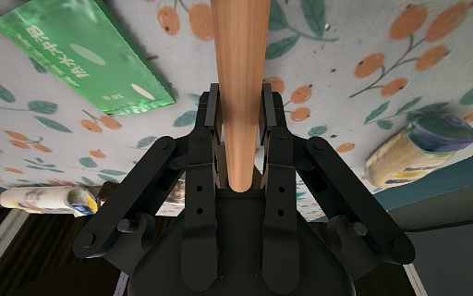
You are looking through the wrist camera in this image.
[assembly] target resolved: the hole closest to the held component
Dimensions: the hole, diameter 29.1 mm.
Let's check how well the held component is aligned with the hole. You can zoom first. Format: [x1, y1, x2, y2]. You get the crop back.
[200, 110, 300, 210]
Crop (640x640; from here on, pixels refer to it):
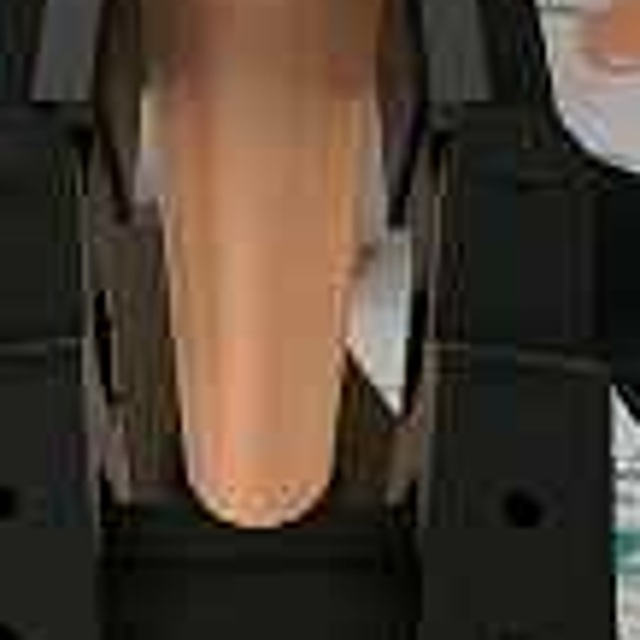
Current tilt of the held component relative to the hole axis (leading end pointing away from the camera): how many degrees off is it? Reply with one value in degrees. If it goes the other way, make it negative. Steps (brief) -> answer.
If it were straight, the held component would be seen about 23° from end-on
It's seen about 31° from end-on
Its tail end leans 31 - 23 = 8° away from the camera, so its leading end points towards the camera
So: -8
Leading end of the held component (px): (259, 461)
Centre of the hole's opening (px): (249, 471)
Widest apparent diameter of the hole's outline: 158 px
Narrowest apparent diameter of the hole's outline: 149 px
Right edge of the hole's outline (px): (328, 462)
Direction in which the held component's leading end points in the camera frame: [0.02, 0.67, 0.74]
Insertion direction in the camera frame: [0.06, 0.57, 0.82]
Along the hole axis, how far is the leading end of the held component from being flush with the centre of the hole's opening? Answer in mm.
Hard to tell from this far: about 0 to 18 mm. A closer look would settle it.
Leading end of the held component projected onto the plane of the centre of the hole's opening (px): (259, 470)
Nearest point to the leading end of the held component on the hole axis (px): (248, 462)
